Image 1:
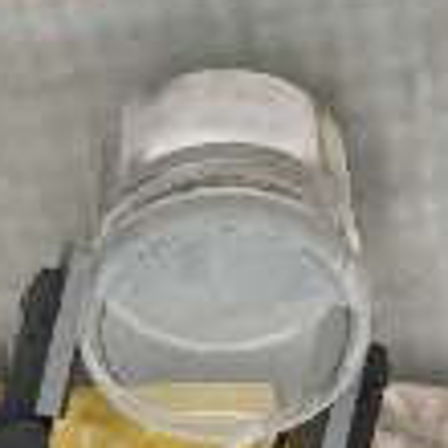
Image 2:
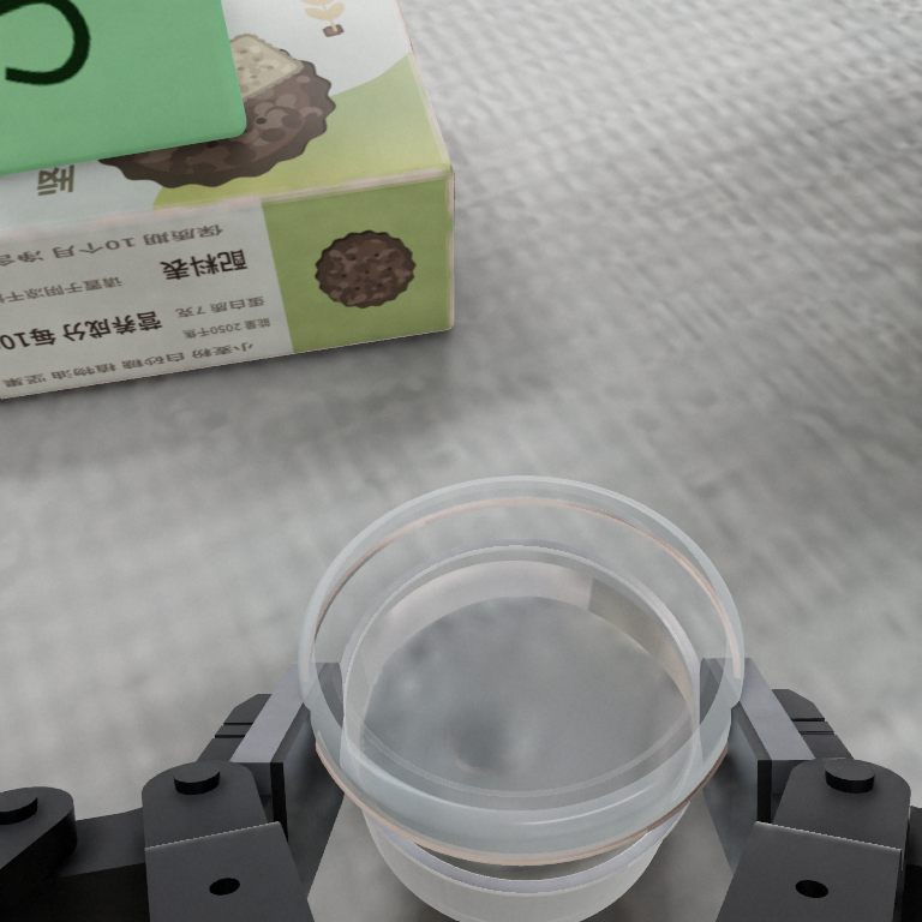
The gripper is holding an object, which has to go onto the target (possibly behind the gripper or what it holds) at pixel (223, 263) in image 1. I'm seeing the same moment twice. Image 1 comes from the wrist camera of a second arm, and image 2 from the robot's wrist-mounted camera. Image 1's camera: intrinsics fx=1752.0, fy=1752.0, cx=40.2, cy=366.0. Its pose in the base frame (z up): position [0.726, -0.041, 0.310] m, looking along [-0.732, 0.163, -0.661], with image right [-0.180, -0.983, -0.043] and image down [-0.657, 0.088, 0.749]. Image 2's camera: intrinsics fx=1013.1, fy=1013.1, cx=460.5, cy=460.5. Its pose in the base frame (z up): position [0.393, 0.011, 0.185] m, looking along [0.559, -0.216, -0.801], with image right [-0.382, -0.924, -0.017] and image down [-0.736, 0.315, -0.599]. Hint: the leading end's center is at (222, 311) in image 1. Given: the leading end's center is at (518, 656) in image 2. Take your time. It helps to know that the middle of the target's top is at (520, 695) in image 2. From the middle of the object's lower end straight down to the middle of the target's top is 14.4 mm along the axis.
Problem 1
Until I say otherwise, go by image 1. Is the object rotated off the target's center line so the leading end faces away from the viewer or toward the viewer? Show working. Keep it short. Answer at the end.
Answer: If it were straight, the object would be seen about 47° from end-on
It's seen about 36° from end-on
Its tail end leans 47 - 36 = 11° toward the viewer, so its leading end points away from the viewer
Answer: Away
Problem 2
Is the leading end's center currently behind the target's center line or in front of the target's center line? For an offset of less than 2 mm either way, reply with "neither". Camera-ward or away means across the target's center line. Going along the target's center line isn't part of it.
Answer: neither
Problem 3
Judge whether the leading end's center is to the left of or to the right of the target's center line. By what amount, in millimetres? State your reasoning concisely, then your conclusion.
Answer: Leading end at (222, 311), target at (223, 263)
Gap along the axis ≈ 14.4 mm
Pushed straight on, it lands at (220, 264)
Its miss has a component of 3.1 px to the left
Scale that way ≈ 4.57 px/mm
Offset = 3.1 / 4.57 = 0.7 mm
Answer: 0.7 mm left
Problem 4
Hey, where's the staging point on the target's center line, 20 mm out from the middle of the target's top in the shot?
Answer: (226, 330)
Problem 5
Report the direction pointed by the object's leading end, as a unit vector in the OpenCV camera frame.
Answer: [0.05, -0.61, 0.79]
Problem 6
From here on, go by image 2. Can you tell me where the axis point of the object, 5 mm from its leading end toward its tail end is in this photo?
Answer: (517, 634)
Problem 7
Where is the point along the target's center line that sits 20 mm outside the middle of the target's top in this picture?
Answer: (524, 636)
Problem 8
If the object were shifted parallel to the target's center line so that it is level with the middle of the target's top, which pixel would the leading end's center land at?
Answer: (516, 696)
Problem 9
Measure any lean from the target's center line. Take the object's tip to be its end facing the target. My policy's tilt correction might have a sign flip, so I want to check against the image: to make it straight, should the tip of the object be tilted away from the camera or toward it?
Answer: The tip should be tilted away from the camera.
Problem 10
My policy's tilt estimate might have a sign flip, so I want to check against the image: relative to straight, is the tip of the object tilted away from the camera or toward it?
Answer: The tip is tilted toward the camera.
